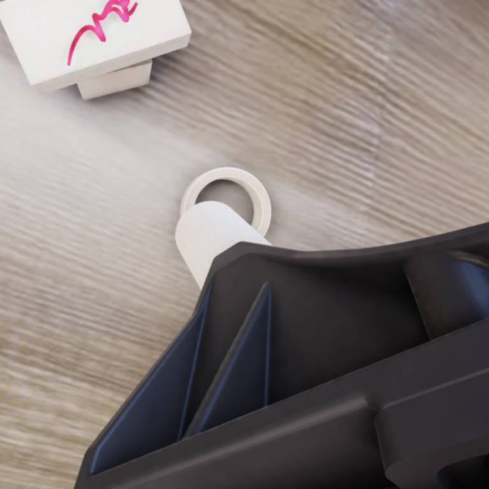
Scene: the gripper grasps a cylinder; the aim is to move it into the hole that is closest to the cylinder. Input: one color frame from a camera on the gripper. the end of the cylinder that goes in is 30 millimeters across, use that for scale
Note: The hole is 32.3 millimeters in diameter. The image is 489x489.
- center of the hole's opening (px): (228, 212)
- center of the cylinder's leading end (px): (208, 233)
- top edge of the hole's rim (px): (228, 175)
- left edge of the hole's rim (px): (193, 212)
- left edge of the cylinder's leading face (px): (175, 235)
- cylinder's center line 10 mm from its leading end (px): (214, 241)
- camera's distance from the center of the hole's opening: 20.2 cm
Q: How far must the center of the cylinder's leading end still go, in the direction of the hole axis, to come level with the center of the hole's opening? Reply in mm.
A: Unclear when looking along the axis: roughly 0 to 13 mm. A look from the side would help.
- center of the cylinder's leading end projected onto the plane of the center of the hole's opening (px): (205, 232)
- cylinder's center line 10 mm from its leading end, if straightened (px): (212, 235)
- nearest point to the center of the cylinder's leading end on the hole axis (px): (233, 212)
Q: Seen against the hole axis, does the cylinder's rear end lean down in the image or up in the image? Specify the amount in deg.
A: 15 degrees down
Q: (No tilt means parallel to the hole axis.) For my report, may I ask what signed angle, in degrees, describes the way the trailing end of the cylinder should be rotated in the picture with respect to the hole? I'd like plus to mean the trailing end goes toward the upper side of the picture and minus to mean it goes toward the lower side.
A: +15°
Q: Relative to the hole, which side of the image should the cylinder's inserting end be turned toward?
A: Right
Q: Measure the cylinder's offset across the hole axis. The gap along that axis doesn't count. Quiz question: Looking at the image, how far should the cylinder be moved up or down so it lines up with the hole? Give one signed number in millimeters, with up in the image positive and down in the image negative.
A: +9.3 mm
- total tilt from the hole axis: 16 degrees
